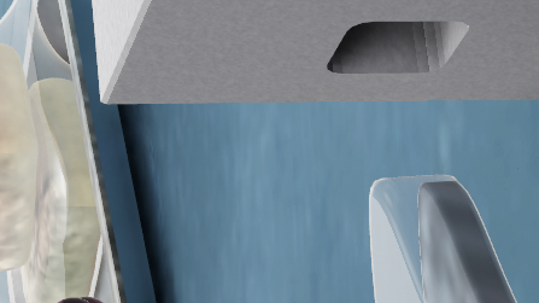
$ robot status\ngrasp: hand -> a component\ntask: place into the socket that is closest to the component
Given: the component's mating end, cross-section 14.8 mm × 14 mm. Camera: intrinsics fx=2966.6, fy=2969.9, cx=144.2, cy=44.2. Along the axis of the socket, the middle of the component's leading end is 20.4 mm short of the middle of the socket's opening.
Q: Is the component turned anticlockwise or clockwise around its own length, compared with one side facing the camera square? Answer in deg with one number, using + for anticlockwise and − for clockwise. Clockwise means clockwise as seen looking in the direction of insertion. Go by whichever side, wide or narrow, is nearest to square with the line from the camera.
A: -25
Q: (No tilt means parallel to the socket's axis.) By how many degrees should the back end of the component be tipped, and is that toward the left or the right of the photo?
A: 5°, toward the left.
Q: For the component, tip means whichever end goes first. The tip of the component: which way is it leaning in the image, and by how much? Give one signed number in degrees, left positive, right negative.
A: 5°
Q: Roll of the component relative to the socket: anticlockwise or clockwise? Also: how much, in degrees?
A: clockwise, 6 degrees
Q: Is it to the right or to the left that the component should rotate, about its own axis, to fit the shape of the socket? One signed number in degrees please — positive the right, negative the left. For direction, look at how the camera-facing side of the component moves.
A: -6
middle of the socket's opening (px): [396, 47]
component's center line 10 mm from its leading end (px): [425, 238]
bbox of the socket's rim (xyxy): [321, 20, 474, 73]
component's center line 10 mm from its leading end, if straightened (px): [419, 238]
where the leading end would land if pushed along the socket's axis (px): [394, 47]
